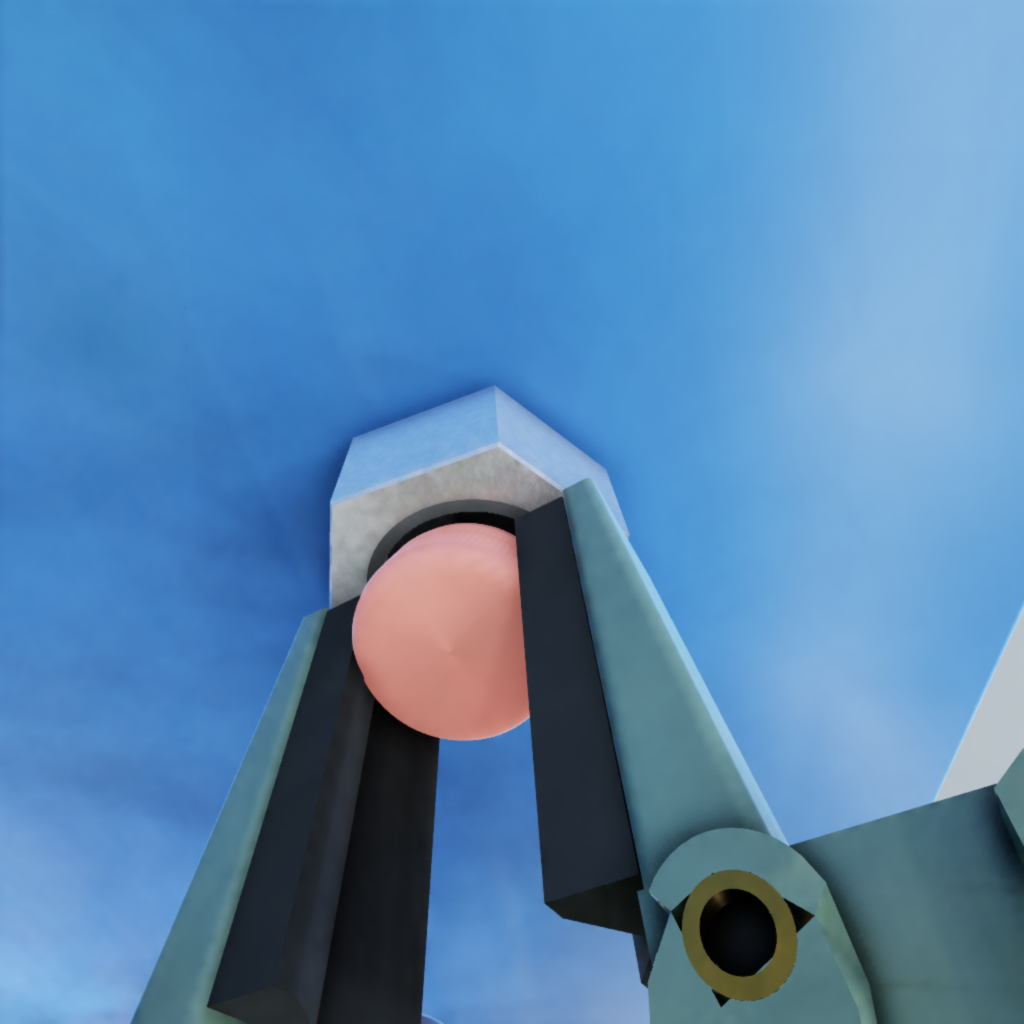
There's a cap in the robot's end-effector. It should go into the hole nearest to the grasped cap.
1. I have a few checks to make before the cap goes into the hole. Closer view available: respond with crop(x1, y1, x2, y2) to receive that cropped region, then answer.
crop(280, 370, 660, 750)
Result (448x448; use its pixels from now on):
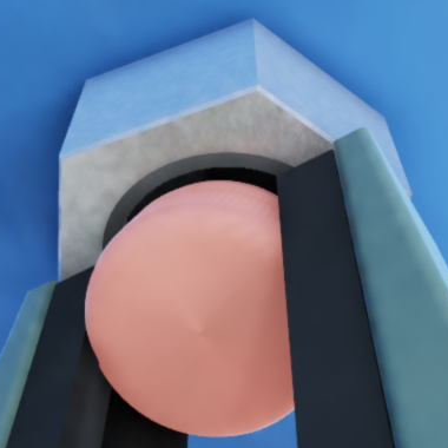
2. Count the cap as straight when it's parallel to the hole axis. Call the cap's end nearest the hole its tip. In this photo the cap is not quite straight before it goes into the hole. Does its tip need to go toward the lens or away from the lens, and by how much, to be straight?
Toward the lens, 20°
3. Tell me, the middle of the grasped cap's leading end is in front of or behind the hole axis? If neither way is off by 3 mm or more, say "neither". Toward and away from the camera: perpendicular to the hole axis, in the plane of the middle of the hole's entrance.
neither
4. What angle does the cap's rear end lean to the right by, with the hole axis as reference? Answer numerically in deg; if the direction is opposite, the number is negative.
-11
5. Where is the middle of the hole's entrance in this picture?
(227, 256)
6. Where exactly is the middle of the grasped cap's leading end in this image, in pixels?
(227, 280)
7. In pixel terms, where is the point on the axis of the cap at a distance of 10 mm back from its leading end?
(210, 314)
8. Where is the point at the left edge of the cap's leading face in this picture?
(124, 273)
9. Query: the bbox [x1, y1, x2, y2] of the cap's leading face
[125, 177, 334, 377]
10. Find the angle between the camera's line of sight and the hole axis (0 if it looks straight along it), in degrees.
41 degrees
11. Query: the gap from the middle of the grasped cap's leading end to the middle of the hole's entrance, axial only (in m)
0.007 m
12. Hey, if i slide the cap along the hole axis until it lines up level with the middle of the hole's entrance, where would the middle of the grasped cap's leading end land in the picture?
(227, 244)
